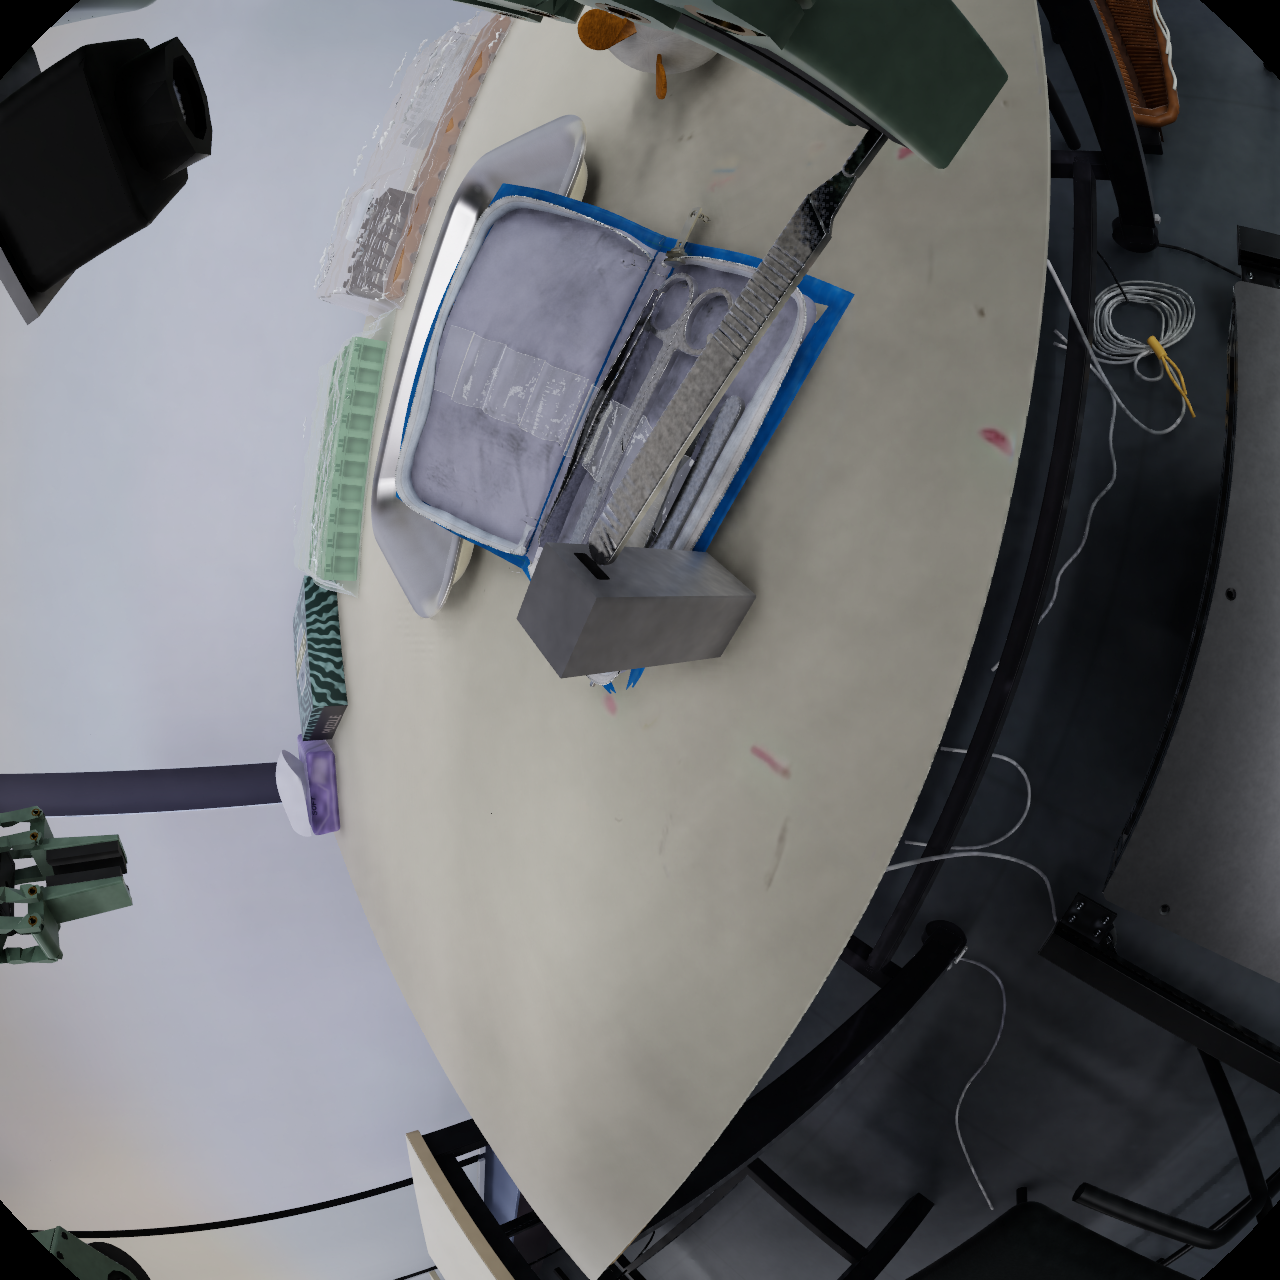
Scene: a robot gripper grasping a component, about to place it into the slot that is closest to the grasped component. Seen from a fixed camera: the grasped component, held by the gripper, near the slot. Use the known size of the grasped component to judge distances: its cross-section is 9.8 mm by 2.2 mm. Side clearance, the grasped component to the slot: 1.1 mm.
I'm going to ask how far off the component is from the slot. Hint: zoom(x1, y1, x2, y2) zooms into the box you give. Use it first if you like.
zoom(530, 450, 700, 620)
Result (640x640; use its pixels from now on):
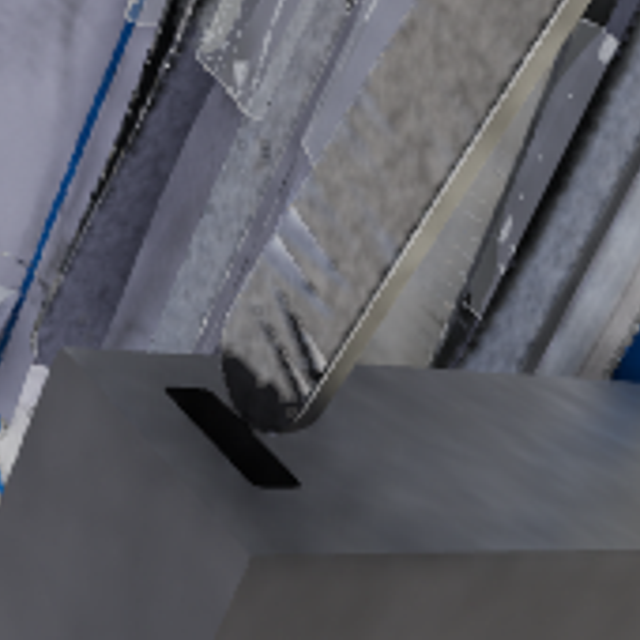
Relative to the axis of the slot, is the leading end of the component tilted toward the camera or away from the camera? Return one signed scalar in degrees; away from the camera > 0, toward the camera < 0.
16.3
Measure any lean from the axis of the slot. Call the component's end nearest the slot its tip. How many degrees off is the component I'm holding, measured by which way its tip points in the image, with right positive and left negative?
-5.6°
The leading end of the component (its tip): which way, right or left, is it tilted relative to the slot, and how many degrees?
Left, 5.6°
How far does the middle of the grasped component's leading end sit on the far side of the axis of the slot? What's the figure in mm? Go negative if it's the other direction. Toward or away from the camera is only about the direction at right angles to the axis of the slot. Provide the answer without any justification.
-0.1
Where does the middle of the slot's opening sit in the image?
(232, 436)
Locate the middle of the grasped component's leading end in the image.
(245, 409)
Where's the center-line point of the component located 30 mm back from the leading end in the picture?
(456, 67)
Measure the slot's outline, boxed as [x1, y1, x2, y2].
[159, 386, 306, 488]
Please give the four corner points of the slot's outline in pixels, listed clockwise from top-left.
(159, 386), (210, 388), (306, 488), (254, 488)
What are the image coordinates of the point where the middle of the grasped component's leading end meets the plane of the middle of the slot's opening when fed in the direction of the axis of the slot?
(233, 437)
